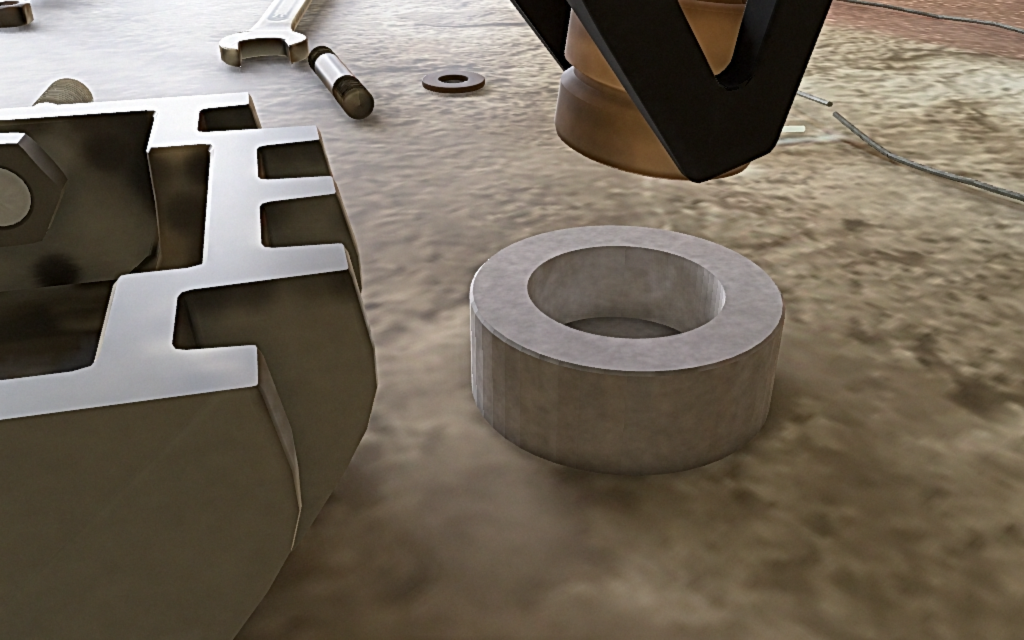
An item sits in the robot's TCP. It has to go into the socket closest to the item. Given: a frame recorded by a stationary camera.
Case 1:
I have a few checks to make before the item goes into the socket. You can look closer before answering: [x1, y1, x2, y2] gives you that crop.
[430, 0, 990, 560]
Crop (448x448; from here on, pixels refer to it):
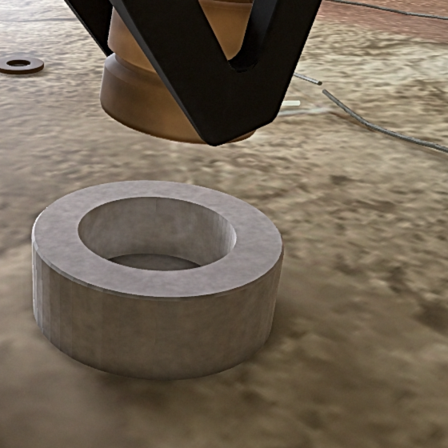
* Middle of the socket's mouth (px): (156, 230)
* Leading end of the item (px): (177, 116)
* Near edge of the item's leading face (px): (175, 144)
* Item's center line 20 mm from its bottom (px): (197, 19)
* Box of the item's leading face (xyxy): [99, 89, 256, 147]
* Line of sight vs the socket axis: 62°
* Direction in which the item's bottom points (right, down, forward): [-0.13, 0.86, 0.50]
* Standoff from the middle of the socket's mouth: 25 mm
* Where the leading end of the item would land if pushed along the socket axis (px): (168, 221)
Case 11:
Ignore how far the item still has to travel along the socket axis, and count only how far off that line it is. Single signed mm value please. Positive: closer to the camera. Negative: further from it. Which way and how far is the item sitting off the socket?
-5
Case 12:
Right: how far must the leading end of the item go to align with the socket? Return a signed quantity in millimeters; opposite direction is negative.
-3
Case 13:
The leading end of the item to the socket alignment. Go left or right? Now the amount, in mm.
Left, 3 mm
